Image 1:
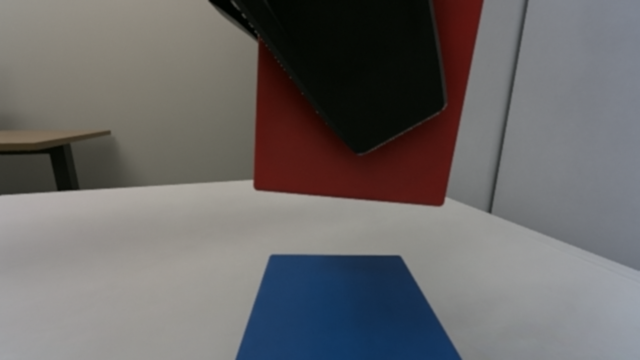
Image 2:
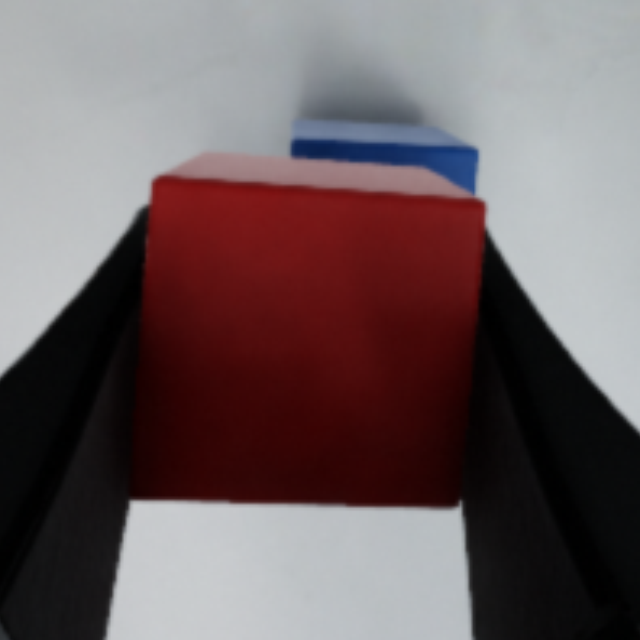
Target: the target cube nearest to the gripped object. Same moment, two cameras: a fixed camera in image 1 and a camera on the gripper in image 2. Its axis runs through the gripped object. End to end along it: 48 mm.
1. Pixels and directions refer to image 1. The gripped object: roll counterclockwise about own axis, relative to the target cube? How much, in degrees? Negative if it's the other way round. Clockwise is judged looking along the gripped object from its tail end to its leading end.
-1
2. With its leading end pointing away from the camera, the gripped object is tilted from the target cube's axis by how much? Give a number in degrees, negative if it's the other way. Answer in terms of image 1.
-2
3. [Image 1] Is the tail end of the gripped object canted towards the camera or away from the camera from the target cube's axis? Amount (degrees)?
2° away
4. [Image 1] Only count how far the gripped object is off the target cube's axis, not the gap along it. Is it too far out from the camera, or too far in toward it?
Too far out from the camera, 19.3 mm.
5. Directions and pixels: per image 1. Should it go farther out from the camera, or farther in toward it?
Farther in toward the camera, 19.3 mm.
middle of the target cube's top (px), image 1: (341, 296)
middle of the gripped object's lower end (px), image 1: (342, 178)
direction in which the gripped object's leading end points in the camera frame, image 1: [-0.09, 0.97, 0.22]
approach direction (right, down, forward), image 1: [-0.01, 0.97, 0.24]
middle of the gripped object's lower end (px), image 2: (308, 267)
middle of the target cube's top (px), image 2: (380, 236)
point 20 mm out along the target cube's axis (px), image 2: (391, 260)
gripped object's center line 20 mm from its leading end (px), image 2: (309, 293)
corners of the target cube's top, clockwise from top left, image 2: (290, 138), (481, 148), (465, 329), (280, 325)
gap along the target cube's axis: 29.2 mm
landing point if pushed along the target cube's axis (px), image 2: (306, 230)
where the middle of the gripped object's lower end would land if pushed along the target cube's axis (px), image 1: (339, 260)
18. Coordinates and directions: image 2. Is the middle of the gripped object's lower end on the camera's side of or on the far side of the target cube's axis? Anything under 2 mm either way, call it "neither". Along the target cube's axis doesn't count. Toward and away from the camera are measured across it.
camera's side
